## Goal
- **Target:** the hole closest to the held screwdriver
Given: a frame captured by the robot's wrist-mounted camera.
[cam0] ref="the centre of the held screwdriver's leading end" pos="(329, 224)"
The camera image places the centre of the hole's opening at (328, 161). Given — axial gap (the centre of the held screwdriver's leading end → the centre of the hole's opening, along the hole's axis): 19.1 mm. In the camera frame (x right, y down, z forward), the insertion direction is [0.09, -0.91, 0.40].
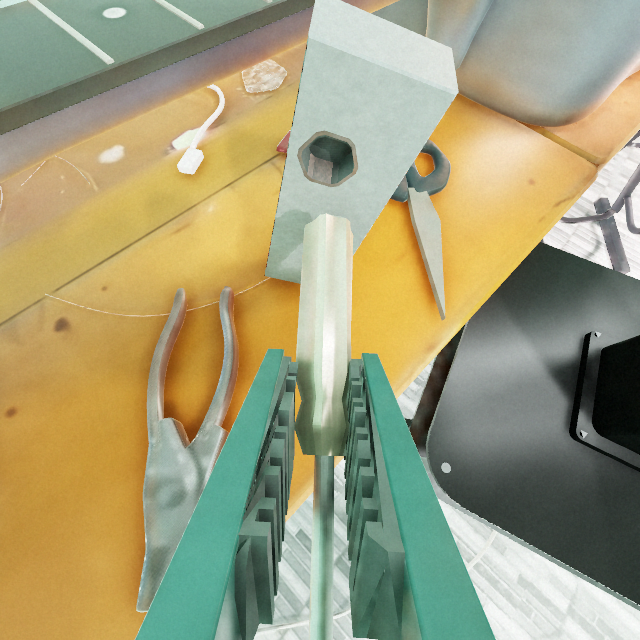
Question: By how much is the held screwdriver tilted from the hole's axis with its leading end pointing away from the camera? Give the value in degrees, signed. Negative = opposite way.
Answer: 1
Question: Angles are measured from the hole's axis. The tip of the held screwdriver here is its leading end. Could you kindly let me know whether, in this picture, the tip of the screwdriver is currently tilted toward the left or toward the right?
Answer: The tip is tilted toward the left.
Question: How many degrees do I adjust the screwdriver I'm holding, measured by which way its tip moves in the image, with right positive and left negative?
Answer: 3°
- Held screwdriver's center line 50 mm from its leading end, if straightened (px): (313, 377)
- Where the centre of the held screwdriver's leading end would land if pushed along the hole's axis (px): (333, 182)
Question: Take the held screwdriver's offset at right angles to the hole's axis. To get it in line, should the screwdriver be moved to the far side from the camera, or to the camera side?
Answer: To the camera side, 7.7 mm.
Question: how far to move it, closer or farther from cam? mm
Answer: closer, 7.7 mm
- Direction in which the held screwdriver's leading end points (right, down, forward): [0.03, -0.91, 0.41]
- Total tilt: 4°
